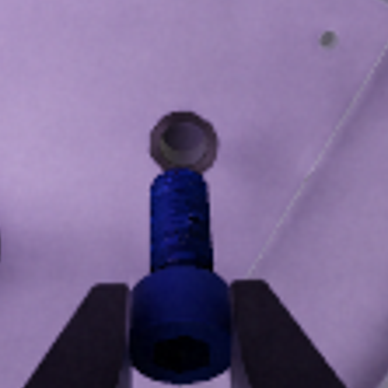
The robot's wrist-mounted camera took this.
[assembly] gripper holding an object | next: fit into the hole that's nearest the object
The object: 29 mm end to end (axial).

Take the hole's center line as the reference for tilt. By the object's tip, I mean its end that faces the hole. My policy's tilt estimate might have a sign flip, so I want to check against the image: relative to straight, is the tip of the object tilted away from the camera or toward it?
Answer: The tip is tilted toward the camera.
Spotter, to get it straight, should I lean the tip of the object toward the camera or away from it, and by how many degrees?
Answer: Away from the camera, 21°
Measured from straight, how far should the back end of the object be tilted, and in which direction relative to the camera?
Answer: 21°, toward the camera
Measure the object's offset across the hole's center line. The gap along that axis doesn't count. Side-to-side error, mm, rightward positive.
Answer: -1 mm
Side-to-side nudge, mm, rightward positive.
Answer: 1 mm
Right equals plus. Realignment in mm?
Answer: 1 mm
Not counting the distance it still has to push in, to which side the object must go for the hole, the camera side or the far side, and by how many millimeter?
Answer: To the far side, 4 mm.
